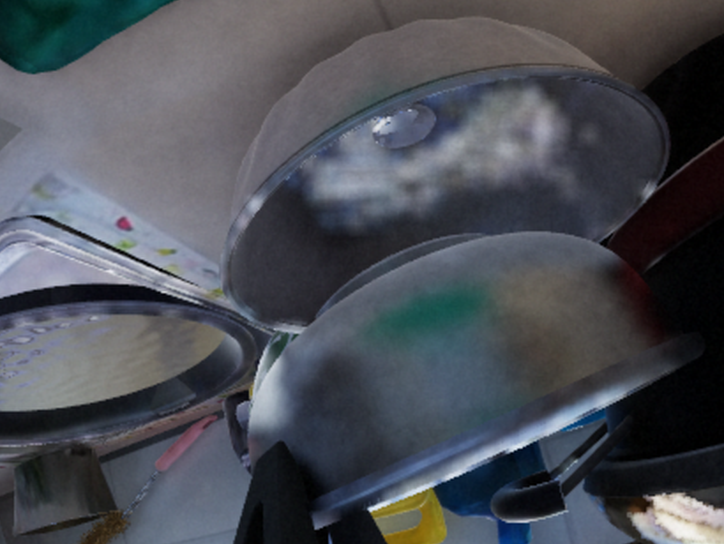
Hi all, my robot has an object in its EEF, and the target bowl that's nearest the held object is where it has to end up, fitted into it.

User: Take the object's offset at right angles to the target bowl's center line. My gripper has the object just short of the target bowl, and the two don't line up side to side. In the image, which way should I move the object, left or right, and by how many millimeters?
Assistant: Right, 24.2 mm

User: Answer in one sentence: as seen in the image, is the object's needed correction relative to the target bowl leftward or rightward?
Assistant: Its needed correction is rightward.

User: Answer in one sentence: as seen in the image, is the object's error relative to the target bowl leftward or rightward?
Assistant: Its error is leftward.

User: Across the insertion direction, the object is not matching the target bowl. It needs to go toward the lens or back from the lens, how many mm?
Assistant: Back from the lens, 10.0 mm.

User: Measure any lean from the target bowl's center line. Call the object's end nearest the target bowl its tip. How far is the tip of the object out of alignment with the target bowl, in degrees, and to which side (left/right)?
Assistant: 7 degrees, left
